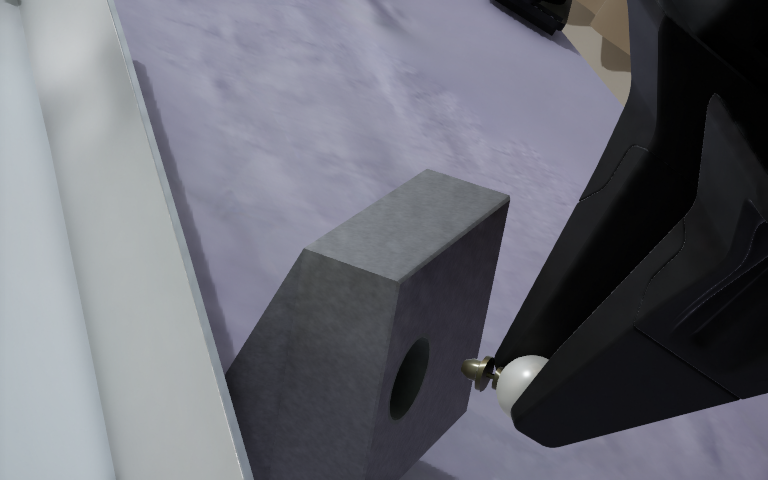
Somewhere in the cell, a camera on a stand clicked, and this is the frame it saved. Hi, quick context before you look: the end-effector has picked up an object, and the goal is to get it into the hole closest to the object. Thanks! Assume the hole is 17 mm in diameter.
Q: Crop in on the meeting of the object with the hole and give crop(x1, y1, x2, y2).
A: crop(330, 190, 580, 440)
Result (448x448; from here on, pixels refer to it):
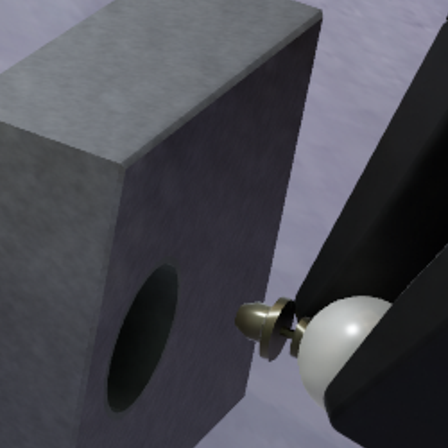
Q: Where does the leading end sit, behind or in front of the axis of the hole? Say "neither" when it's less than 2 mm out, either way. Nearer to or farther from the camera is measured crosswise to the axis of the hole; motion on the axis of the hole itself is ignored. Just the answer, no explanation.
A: In front
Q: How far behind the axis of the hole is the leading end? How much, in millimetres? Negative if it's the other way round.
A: -7.7
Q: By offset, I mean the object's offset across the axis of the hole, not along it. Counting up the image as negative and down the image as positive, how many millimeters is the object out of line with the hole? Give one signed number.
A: -5.8 mm
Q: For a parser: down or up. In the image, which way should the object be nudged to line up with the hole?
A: down
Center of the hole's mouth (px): (143, 338)
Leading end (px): (237, 314)
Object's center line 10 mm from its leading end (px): (325, 346)
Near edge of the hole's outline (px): (120, 330)
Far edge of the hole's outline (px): (165, 345)
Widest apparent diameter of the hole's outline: 158 px
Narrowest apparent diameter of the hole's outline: 47 px
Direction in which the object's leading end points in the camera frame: [-0.89, -0.30, 0.35]
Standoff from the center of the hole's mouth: 11.2 mm
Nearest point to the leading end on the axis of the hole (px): (237, 373)
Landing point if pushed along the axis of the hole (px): (141, 278)
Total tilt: 0.6°
